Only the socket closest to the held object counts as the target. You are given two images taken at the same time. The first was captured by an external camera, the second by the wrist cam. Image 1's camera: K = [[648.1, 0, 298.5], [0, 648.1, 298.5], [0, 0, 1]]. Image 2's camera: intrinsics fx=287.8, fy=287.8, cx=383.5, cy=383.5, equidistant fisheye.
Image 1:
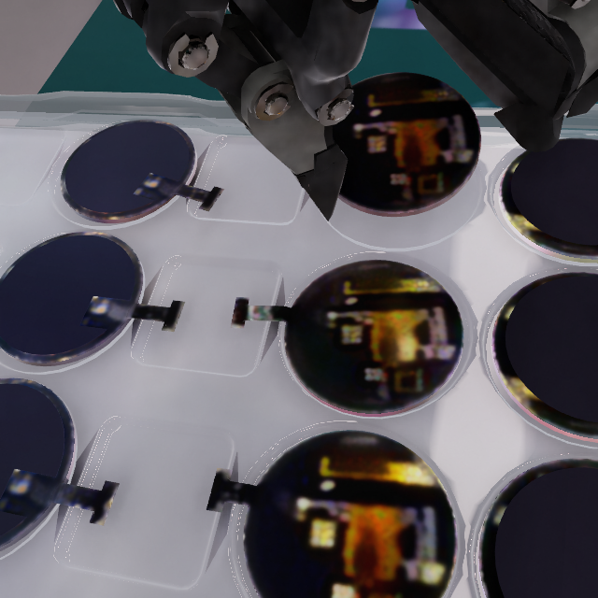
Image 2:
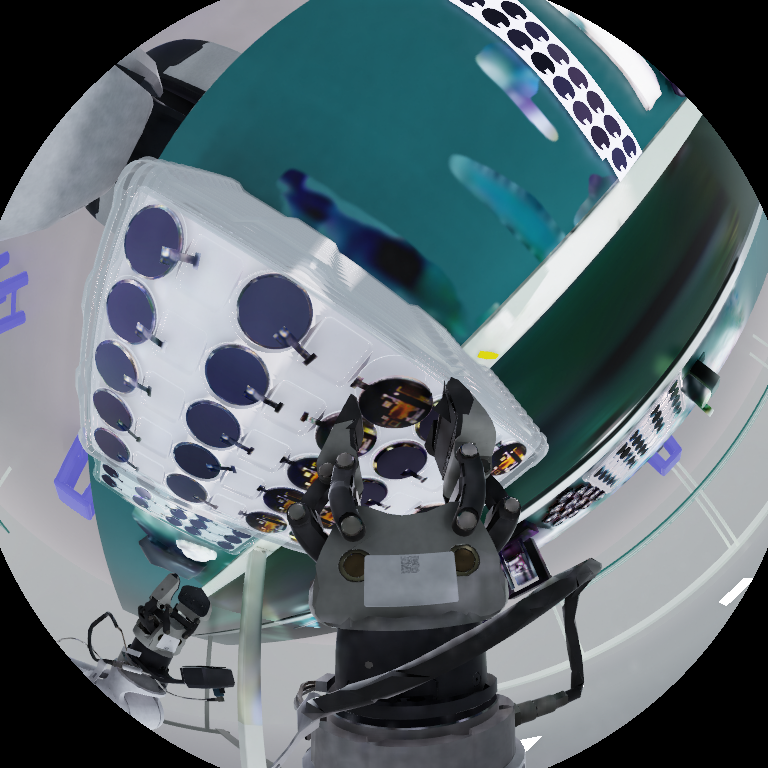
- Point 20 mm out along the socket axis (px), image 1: (397, 131)
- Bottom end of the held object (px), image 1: (396, 145)
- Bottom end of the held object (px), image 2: (395, 402)
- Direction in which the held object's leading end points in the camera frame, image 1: [0.15, 0.36, 0.92]

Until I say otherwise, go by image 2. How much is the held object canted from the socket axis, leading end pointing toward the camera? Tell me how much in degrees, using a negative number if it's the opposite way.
9

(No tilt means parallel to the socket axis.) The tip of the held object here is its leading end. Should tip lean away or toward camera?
away
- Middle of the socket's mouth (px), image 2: (392, 389)

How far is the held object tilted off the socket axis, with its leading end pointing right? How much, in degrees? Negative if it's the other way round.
10
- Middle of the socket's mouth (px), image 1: (397, 183)
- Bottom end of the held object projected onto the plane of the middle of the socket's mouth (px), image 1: (396, 182)
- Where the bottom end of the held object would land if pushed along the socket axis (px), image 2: (391, 388)
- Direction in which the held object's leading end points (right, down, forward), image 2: [-0.01, -0.69, 0.72]
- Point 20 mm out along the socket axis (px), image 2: (397, 407)

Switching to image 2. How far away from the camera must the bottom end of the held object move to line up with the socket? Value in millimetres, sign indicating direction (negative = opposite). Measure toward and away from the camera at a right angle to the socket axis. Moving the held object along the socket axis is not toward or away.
0.5

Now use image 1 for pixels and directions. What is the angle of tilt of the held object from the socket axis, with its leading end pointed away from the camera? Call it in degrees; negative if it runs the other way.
13

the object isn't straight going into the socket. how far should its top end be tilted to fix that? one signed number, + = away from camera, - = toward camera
+13°
